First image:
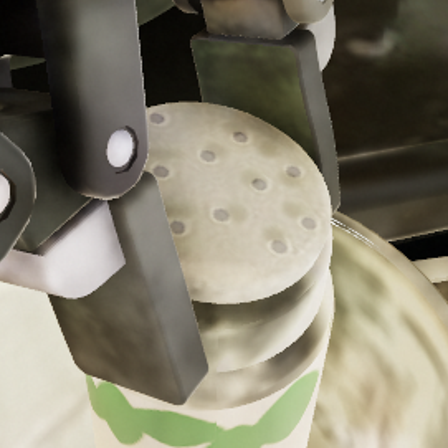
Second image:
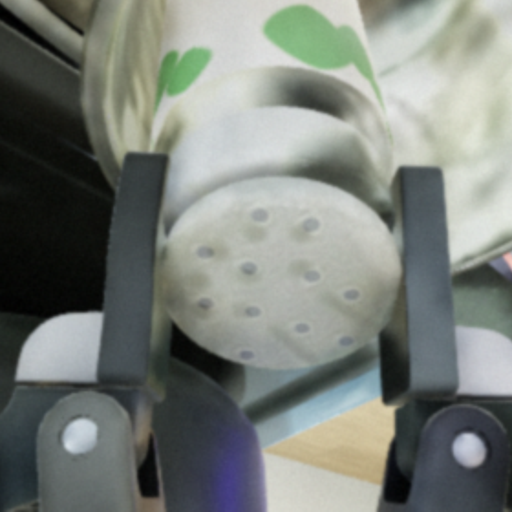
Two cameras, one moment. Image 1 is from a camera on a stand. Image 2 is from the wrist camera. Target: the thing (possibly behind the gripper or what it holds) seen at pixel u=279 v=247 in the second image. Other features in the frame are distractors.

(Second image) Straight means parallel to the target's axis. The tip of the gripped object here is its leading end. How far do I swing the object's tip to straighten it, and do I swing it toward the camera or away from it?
12°, toward the camera
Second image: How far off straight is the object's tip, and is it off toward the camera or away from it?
12°, away from the camera
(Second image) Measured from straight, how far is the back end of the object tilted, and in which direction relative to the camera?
12°, toward the camera
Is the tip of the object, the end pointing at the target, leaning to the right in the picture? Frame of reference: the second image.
Yes
